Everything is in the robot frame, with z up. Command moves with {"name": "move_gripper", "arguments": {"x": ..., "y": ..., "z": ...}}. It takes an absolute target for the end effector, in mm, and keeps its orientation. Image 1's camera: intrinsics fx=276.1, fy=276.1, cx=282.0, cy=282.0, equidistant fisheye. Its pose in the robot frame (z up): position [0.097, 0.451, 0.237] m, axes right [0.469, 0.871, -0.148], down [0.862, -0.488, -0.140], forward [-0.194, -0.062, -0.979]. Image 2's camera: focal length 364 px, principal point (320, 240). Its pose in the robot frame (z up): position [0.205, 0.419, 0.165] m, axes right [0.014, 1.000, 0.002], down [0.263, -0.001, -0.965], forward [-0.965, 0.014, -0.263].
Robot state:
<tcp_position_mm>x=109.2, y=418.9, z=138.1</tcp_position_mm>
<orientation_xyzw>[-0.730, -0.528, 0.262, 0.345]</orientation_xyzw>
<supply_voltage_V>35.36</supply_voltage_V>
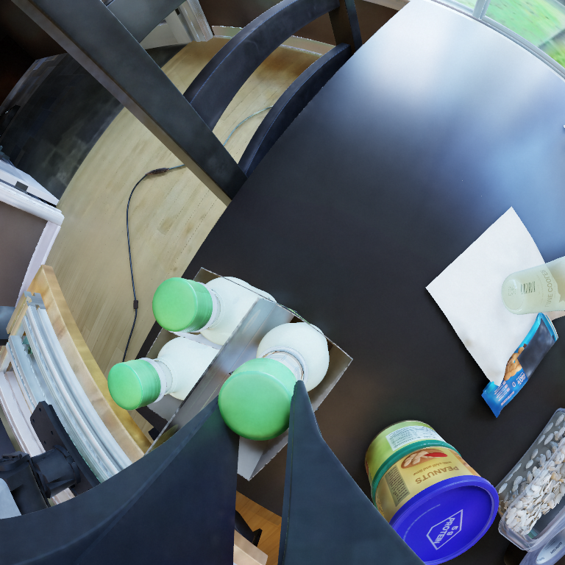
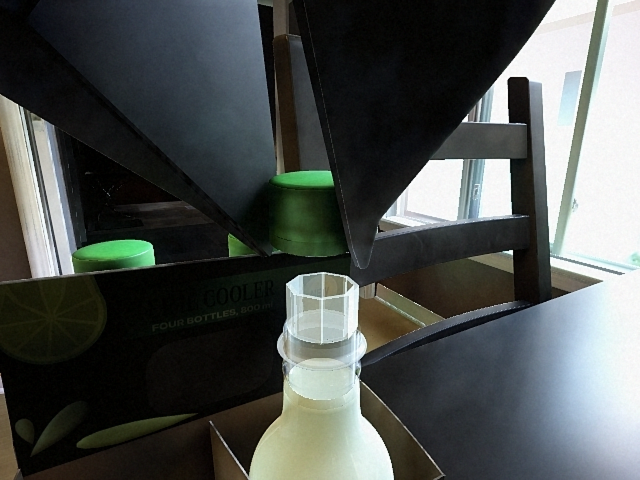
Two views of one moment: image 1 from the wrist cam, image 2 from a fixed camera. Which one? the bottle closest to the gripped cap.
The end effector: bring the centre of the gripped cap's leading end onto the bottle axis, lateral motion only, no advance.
{"name": "move_gripper", "arguments": {"x": 108.7, "y": 420.4, "z": 138.1}}
